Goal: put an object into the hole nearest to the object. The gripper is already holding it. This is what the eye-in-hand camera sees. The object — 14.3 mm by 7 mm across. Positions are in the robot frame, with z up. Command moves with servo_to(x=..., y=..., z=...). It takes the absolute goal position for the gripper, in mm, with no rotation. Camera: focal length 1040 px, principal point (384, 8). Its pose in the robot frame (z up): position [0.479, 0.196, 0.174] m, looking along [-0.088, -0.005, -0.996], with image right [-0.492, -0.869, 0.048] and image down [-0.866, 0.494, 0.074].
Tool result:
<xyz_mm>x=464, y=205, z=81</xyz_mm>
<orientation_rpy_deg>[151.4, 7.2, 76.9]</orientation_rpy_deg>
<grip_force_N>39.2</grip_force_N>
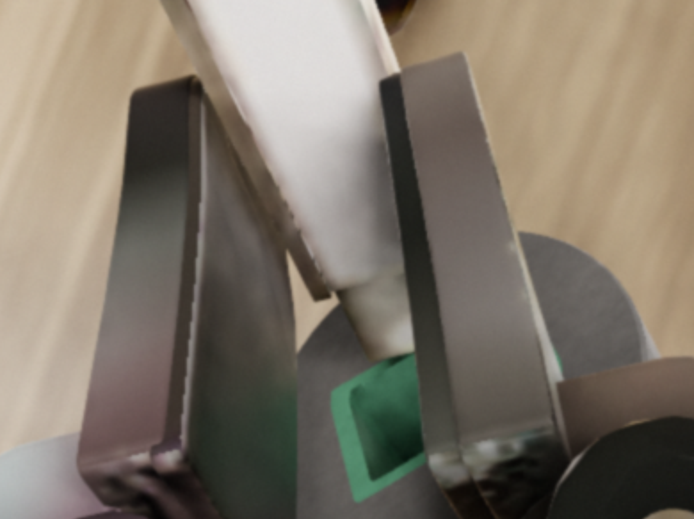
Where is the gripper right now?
x=464, y=205, z=81
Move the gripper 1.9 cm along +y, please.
servo_to(x=464, y=224, z=81)
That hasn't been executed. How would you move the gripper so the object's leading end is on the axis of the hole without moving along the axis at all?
servo_to(x=461, y=205, z=87)
